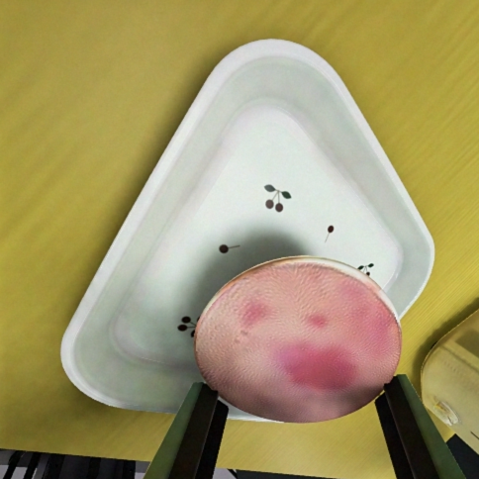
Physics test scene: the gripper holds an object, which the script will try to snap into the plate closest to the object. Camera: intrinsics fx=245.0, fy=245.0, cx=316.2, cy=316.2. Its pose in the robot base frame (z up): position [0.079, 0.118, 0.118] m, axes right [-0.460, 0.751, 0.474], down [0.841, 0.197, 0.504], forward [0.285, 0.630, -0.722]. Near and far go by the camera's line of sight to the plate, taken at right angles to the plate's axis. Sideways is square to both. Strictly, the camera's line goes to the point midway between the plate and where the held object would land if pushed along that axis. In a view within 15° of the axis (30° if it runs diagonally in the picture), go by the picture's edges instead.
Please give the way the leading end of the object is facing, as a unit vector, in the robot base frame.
[-0.17, 0.38, -0.91]

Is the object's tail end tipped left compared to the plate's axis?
Yes

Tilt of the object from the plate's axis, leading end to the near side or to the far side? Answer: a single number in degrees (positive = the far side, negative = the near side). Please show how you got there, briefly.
Leading end at [303, 355]
10 mm back along its center line: [303, 371]
If it were straight, that would be at [314, 370]
The difference has a component of 3.7 px to the near side
At about 1.56 px/mm, that's 3.7 / 1.56 = 2.4 mm
Its tail end leans asin(2.4 / 10) = 14° that way, so its leading end points to the far side
Final answer: 14

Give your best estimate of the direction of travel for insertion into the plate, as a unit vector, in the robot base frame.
[0.00, 0.00, -1.00]

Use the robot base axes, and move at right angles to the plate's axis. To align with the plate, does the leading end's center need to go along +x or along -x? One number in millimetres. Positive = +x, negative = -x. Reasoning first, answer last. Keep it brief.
Move right ≈ 12.7 mm, along [-0.86, 0.51, 0.00]
Move to the far side ≈ 0.9 mm, along [0.51, 0.86, 0.00]
x: 12.7 × -0.86 + 0.9 × 0.51 = -10.5 mm
Final answer: -10.5

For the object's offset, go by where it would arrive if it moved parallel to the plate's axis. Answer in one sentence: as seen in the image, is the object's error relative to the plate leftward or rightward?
Its error is leftward.

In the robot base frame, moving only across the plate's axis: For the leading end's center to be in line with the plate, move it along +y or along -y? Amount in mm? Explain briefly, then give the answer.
Move right ≈ 12.7 mm, along [-0.86, 0.51, 0.00]
Move to the far side ≈ 0.9 mm, along [0.51, 0.86, 0.00]
y: 12.7 × 0.51 + 0.9 × 0.86 = 7.3 mm
Final answer: 7.3 mm +y
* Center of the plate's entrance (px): [302, 310]
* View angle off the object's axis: 41°
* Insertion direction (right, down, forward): [-0.47, -0.50, 0.72]
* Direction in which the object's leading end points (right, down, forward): [-0.07, -0.53, 0.85]
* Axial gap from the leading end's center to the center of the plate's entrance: 24.6 mm
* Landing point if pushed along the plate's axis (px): [281, 324]
